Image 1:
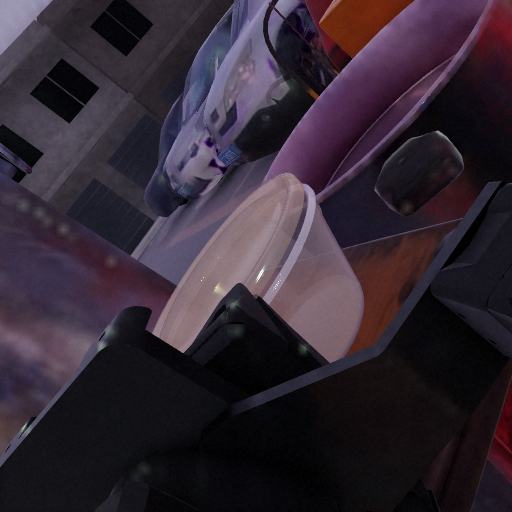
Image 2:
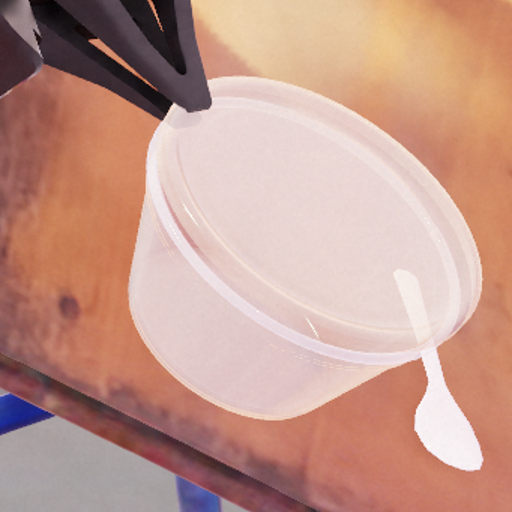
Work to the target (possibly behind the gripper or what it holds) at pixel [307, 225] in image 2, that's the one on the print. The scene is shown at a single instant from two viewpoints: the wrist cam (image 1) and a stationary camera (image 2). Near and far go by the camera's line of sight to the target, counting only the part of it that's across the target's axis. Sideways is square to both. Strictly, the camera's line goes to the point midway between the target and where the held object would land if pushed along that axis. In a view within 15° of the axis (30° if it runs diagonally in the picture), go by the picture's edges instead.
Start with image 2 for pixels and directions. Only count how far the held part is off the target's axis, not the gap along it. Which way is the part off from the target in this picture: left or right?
right

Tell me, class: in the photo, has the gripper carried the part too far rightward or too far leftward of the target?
It has carried it too far rightward.

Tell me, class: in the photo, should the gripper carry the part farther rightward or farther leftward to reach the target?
It should carry it farther leftward.

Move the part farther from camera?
No
